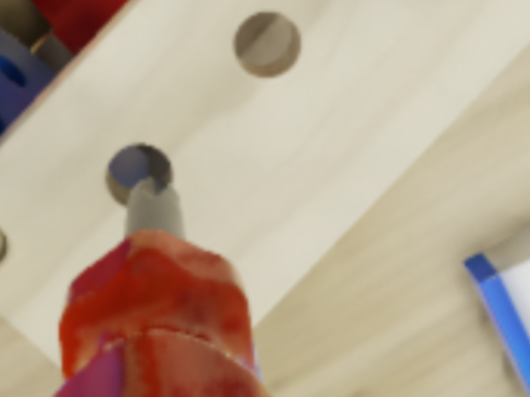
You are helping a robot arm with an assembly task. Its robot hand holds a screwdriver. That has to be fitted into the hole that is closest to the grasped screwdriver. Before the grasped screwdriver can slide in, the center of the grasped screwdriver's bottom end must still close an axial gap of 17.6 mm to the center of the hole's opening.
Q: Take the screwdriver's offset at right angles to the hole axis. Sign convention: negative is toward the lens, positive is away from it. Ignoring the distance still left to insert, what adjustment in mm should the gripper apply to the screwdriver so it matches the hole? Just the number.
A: 5.9
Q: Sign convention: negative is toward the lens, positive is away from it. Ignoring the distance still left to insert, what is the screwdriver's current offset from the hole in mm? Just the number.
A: -5.9
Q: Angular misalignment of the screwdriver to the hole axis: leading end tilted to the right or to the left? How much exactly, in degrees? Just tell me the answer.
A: right, 1.2 deg
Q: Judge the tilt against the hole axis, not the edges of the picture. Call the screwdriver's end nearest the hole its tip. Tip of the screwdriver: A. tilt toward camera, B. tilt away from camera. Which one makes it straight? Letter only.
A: A
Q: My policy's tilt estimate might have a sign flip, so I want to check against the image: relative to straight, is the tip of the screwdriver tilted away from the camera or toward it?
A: The tip is tilted away from the camera.
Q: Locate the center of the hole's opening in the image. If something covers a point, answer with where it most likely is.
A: (139, 176)
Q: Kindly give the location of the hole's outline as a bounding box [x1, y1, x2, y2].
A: [106, 144, 173, 209]
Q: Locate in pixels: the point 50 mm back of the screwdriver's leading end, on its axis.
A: (157, 315)
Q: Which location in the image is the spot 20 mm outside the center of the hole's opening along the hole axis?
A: (142, 223)
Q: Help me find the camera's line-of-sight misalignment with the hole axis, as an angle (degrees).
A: 25.1 deg
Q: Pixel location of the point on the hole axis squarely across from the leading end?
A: (141, 217)
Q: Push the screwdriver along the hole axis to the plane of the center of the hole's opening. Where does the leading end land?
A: (150, 149)
